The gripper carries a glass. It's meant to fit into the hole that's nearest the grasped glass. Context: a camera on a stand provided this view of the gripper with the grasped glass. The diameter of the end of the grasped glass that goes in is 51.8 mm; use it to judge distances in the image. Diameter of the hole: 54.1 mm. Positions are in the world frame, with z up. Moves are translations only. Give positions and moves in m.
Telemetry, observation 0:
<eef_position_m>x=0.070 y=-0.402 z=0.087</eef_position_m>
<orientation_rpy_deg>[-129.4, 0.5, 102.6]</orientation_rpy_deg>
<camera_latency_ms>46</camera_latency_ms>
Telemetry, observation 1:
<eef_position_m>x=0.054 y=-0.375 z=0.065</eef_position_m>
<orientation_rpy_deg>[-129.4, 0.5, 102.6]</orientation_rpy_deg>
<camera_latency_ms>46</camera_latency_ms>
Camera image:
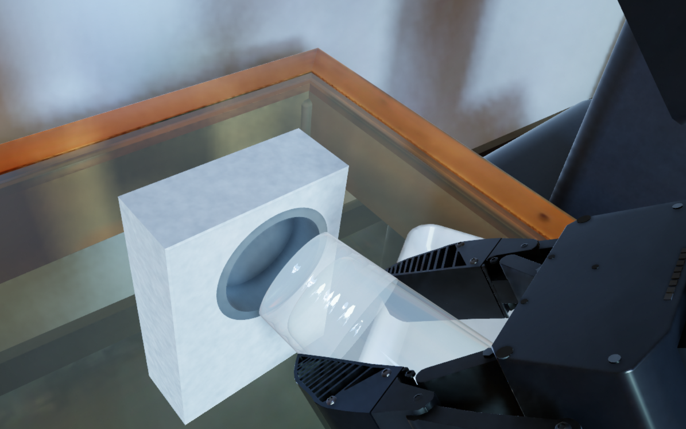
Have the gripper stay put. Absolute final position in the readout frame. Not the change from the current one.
x=0.054 y=-0.375 z=0.065

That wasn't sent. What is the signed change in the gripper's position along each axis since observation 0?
x=-0.016 y=0.027 z=-0.022
